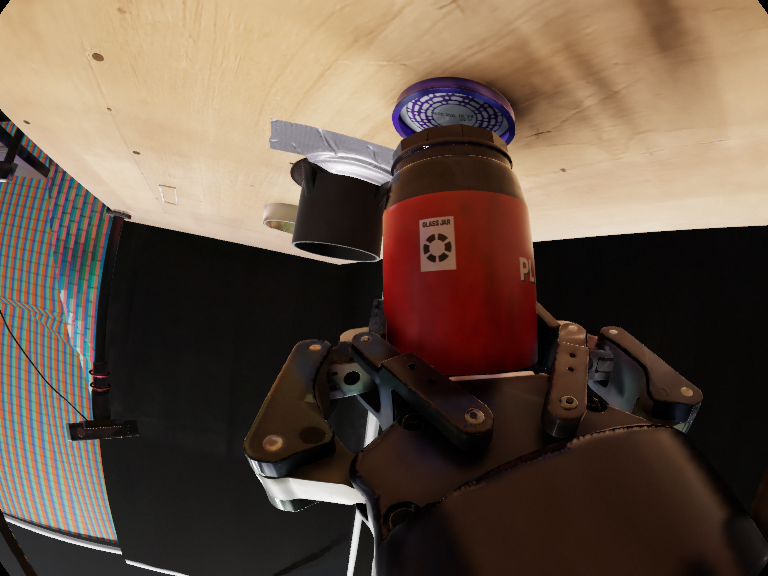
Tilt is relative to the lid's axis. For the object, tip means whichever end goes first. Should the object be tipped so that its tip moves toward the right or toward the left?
Its tip should move toward the right.

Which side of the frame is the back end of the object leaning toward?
Right

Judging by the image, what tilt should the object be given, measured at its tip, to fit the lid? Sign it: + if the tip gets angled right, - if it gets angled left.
9.7°
